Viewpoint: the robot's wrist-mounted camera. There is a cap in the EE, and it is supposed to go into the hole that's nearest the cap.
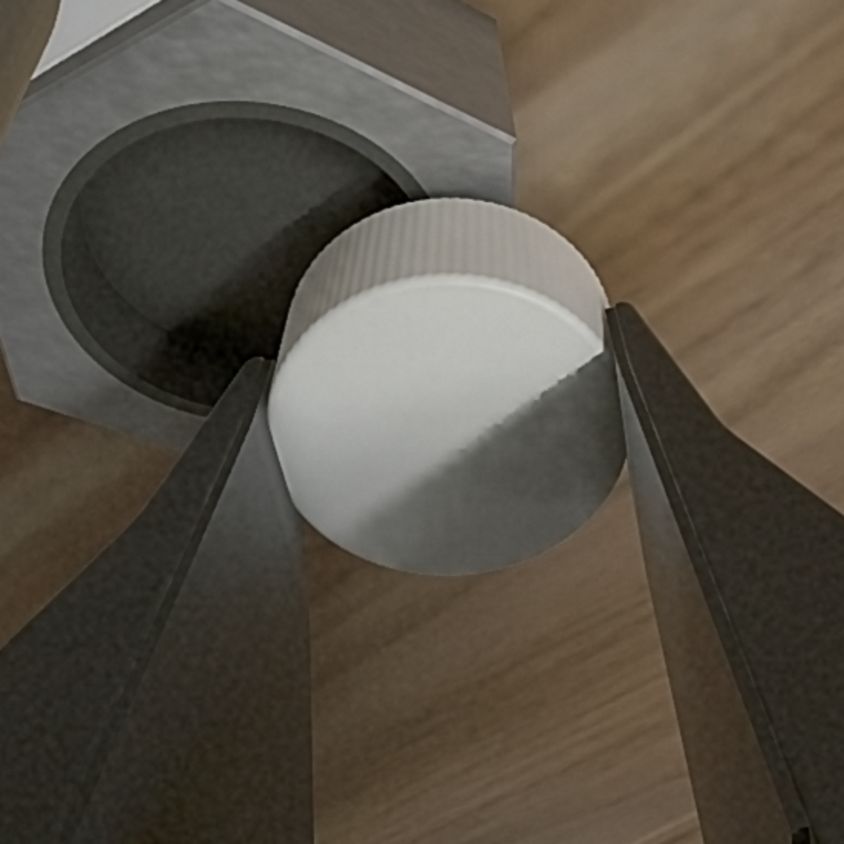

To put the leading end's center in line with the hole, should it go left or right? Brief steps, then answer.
Leading end at [452, 346], hole at [254, 278]
Gap along the axis ≈ 8.1 mm
Pushed straight in, it lands at [449, 303]
Its miss has a component of 195.7 px right
Scale that way ≈ 8.66 px/mm
Offset = 195.7 / 8.66 = 22.6 mm
Answer: left
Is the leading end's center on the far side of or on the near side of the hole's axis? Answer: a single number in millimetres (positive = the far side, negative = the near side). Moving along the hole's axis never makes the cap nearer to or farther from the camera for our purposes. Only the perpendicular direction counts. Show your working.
Leading end at [452, 346], hole at [254, 278]
Gap along the axis ≈ 8.1 mm
Pushed straight in, it lands at [449, 303]
Its miss has a component of 19.2 px to the far side
Scale that way ≈ 6.81 px/mm
Offset = 19.2 / 6.81 = 2.8 mm
Answer: 2.8
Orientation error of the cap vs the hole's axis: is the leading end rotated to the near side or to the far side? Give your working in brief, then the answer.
If it were straight, the cap would be seen about 40° from end-on
It's seen about 31° from end-on
Its tail end leans 40 - 31 = 9° to the near side, so its leading end points to the far side
Answer: far side
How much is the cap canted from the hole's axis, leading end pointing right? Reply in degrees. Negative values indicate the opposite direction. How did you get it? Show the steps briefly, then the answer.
Leading end at [452, 346]
10 mm back along its center line: [451, 393]
If it were straight, that would be at [456, 405]
The difference has a component of 5.8 px left
At about 9.28 px/mm, that's 5.8 / 9.28 = 0.6 mm
Its tail end leans asin(0.6 / 10) = 3° that way, so its leading end points right
Answer: 3
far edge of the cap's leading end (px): [441, 477]
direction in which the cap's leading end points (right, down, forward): [-0.08, -0.49, 0.87]
